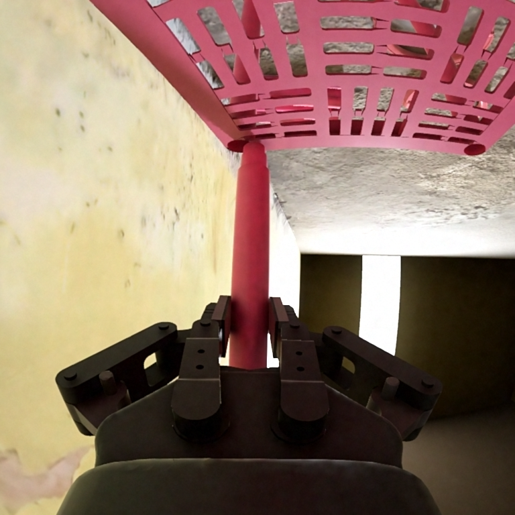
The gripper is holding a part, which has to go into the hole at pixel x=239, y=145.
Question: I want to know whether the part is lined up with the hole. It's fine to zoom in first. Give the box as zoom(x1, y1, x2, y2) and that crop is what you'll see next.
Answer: zoom(190, 90, 320, 220)
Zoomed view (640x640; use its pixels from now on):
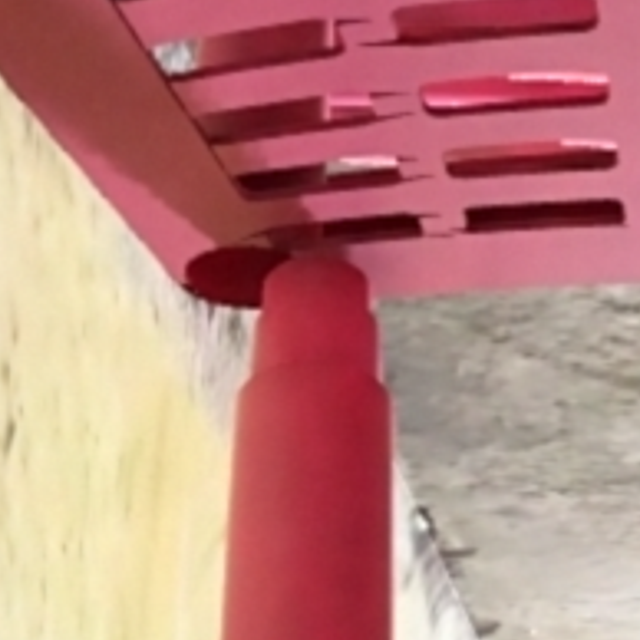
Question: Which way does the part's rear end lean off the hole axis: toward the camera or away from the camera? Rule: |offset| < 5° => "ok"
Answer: Toward
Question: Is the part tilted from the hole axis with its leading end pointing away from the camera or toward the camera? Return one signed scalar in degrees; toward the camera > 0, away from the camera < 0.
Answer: -13
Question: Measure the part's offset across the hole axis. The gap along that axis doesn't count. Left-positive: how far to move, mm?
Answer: 12 mm
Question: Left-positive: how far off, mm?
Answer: -12 mm
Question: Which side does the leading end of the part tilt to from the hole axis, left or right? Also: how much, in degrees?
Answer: 0°
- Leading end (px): [317, 291]
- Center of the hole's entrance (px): [246, 275]
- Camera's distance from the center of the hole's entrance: 21.6 cm
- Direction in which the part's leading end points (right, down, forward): [0.02, -0.96, 0.29]
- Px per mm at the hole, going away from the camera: 2.8
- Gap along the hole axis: 3 mm
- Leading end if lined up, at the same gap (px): [245, 290]
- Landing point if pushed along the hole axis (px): [318, 277]
